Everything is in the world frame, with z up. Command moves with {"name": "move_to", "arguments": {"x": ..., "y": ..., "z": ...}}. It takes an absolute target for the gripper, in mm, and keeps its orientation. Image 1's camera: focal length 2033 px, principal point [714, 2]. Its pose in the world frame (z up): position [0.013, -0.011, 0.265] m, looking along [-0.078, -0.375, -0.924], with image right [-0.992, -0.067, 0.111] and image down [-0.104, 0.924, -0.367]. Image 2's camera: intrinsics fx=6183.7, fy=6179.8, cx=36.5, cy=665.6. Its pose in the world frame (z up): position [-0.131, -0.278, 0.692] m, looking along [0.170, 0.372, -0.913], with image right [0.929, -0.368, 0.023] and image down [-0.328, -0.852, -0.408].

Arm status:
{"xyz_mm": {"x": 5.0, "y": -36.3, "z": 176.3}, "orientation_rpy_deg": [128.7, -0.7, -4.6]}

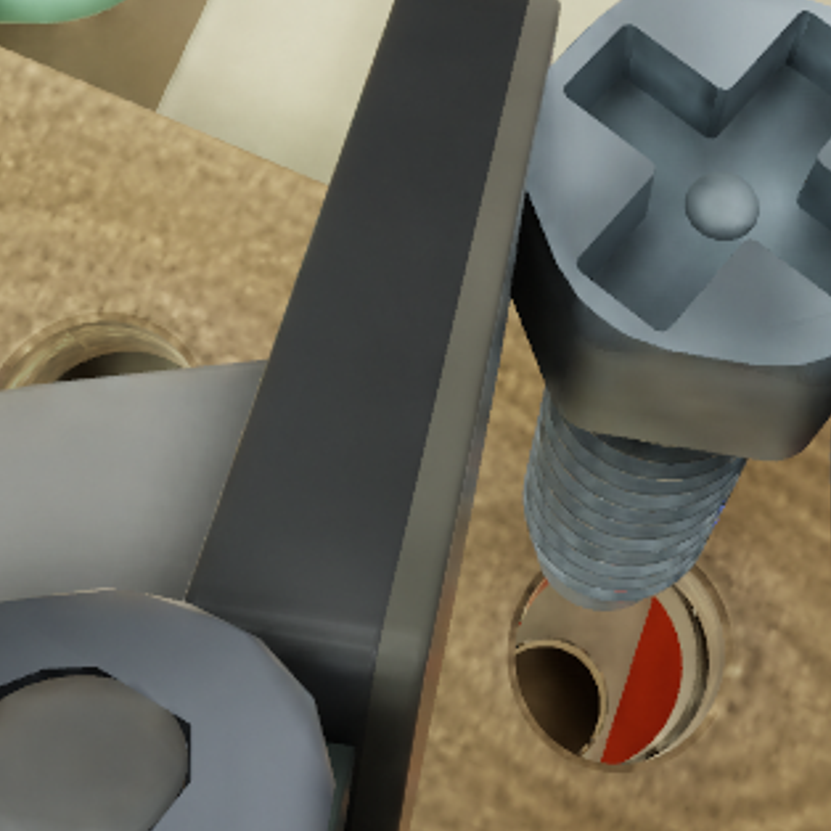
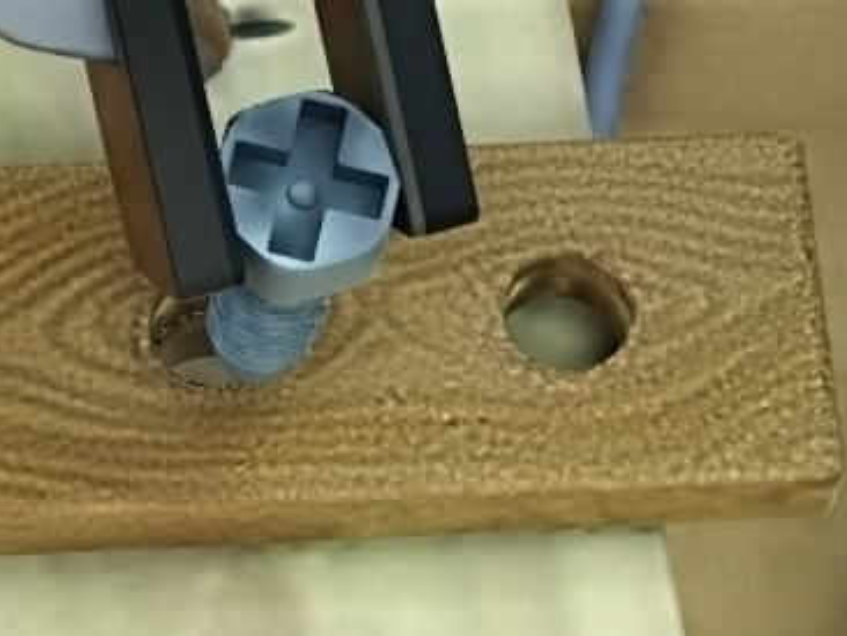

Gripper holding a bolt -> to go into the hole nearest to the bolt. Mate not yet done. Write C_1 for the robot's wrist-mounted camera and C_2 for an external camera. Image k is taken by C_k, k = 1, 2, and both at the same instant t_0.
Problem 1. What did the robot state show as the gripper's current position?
{"x": 5.0, "y": -36.3, "z": 176.3}
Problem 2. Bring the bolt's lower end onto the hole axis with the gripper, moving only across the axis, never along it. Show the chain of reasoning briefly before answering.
Now at {"x": 5.0, "y": -36.3, "z": 176.3}
Move by {"x": -1.9, "y": 5.8, "z": 0.0}
x: 5.0 - 1.9 = 3.1
y: -36.3 + 5.8 = -30.5
z: 176.3 + 0.0 = 176.3
Answer: {"name": "move_to", "arguments": {"x": 3.1, "y": -30.5, "z": 176.3}}
